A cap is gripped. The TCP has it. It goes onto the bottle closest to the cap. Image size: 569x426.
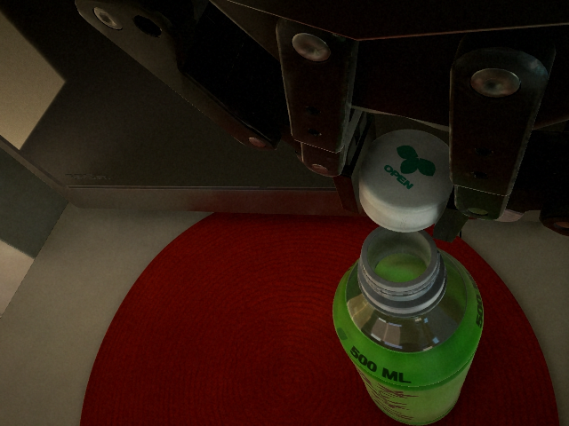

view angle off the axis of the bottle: 26°
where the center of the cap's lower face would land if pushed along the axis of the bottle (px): (404, 208)

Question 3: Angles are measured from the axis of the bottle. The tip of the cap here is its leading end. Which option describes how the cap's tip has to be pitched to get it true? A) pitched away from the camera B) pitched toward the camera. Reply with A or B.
B

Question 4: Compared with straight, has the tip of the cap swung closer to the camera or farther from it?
farther

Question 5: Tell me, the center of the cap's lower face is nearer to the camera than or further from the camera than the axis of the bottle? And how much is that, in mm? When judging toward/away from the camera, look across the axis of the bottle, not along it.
17.8 mm further

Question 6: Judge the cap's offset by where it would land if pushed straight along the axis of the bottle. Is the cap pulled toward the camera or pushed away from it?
pushed
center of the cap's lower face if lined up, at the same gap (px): (396, 239)
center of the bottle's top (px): (398, 253)

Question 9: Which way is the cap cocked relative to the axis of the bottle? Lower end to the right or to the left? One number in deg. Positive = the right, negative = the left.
-6

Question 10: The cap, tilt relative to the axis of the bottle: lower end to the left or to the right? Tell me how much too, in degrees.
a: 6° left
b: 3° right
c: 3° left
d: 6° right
a
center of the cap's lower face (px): (403, 192)
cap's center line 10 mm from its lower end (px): (405, 178)
